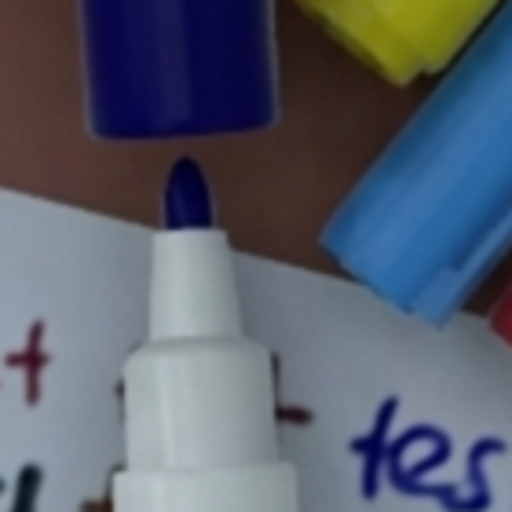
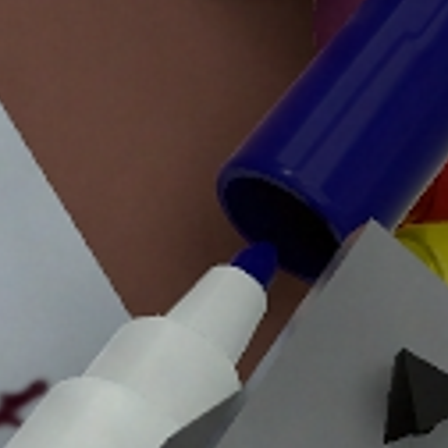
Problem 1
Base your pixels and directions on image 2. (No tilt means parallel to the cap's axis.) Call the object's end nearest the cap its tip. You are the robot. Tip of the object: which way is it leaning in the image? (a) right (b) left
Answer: b
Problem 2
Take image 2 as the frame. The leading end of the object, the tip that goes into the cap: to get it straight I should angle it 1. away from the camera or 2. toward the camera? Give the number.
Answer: 2
